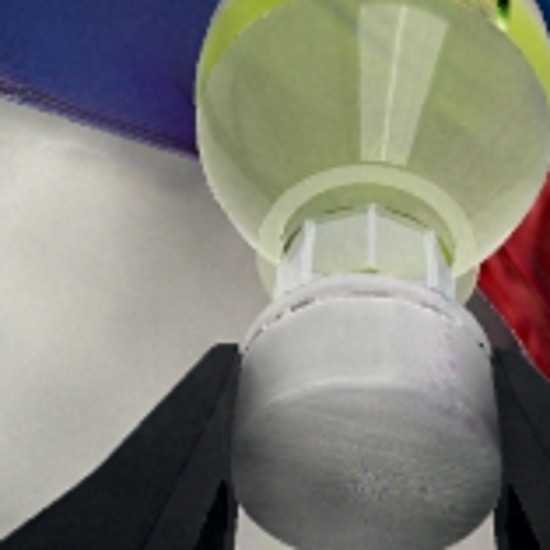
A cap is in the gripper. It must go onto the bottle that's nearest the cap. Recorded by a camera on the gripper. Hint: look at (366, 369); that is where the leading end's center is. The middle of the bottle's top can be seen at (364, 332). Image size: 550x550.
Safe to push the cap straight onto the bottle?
No. Shift the cap 2 mm away from the viewer. Then guide it straight on.

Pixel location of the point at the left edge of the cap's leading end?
(240, 365)

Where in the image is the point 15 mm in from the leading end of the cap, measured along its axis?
(365, 474)

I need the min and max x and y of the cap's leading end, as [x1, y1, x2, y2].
[241, 272, 493, 455]

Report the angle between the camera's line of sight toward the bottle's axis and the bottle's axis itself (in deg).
44 degrees

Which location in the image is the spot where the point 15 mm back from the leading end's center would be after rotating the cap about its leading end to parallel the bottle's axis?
(363, 474)

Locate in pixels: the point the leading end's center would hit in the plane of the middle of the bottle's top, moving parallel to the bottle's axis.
(367, 322)

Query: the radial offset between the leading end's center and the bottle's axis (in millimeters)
2 mm
